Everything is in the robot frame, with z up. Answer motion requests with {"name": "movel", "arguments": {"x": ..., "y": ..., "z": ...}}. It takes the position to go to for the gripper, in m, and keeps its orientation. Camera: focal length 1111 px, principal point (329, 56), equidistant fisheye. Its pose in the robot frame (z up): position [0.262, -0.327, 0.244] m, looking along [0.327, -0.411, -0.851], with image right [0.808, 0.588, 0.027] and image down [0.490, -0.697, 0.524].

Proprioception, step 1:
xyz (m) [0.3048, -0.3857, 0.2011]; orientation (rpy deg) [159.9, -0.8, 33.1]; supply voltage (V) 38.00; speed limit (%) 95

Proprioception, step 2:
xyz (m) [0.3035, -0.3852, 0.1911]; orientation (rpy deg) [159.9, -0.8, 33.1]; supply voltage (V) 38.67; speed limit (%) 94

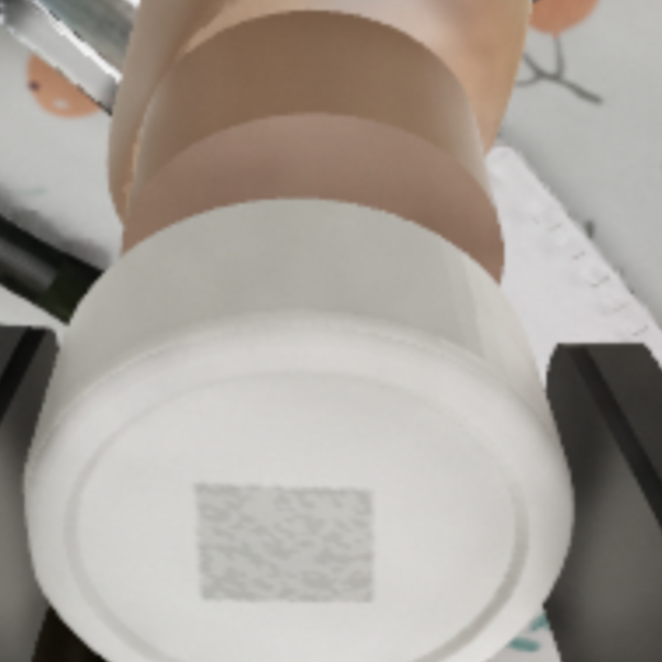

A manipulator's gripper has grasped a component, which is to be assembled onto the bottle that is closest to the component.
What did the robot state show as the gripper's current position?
[0.3035, -0.3852, 0.1911]

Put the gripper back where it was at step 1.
{"name": "movel", "arguments": {"x": 0.3048, "y": -0.3857, "z": 0.2011}}

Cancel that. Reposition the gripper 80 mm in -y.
{"name": "movel", "arguments": {"x": 0.3035, "y": -0.4652, "z": 0.1911}}

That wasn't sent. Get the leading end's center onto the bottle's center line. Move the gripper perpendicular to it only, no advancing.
{"name": "movel", "arguments": {"x": 0.3040, "y": -0.3829, "z": 0.1911}}

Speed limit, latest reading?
94%
